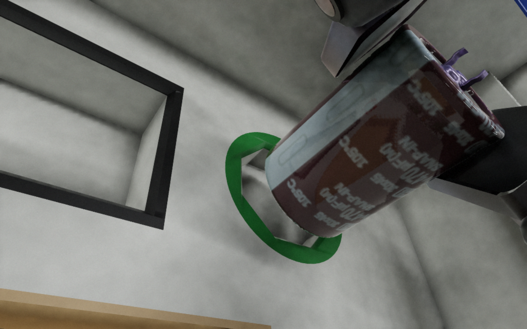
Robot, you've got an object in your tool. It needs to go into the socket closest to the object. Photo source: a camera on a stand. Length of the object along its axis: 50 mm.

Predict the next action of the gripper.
Shift the object 3 mm toward the top of the picture. Then guide it straight in.

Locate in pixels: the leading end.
(304, 190)

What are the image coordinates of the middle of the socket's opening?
(288, 191)

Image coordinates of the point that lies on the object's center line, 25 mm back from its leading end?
(374, 137)

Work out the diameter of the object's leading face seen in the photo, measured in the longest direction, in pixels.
108

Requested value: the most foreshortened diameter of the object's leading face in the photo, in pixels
58

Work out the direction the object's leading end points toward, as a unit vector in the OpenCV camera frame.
[-0.60, 0.55, 0.57]

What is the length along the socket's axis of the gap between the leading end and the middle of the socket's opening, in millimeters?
5

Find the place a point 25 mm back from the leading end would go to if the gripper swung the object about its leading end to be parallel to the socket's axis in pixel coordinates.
(373, 138)

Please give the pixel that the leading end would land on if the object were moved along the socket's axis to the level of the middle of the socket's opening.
(293, 198)
